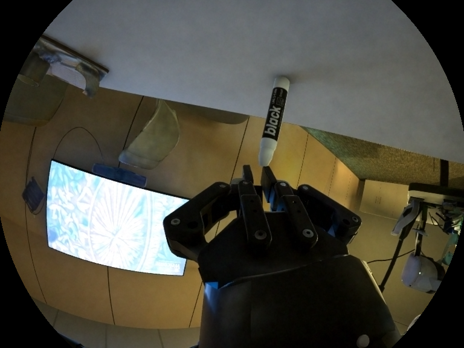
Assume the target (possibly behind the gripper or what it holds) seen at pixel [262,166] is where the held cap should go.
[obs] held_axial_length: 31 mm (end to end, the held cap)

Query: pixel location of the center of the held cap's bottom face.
(255, 185)

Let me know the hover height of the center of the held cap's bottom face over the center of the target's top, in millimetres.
20.7

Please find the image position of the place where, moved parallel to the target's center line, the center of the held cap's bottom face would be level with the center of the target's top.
(260, 166)

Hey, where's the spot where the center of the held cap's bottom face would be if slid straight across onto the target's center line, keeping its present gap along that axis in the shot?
(257, 186)

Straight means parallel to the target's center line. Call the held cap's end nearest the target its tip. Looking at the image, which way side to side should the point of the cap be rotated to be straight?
Right

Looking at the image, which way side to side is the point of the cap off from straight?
Left
